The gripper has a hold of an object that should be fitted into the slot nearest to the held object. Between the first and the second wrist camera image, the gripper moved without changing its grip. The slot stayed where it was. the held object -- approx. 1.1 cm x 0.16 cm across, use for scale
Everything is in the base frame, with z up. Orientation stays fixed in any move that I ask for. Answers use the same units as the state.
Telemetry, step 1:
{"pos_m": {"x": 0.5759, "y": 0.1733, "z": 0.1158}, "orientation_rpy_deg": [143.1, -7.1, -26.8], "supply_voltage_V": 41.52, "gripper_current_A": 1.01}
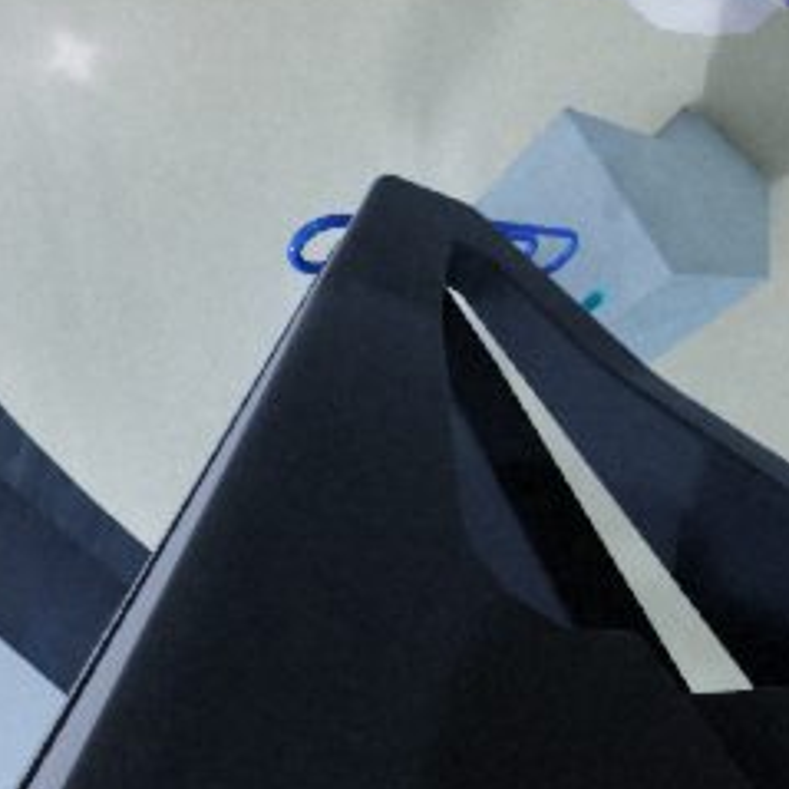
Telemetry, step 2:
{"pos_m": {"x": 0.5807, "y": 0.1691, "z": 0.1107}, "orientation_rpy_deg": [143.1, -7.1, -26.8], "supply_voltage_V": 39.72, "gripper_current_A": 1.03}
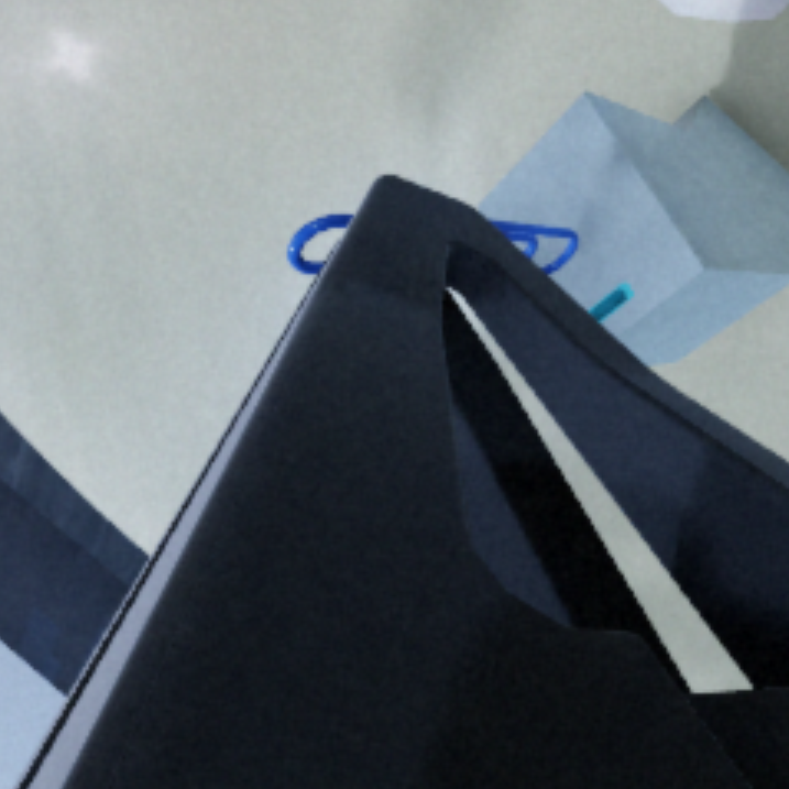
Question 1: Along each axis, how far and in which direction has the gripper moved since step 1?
{"x": 0.0048, "y": -0.0042, "z": -0.0051}
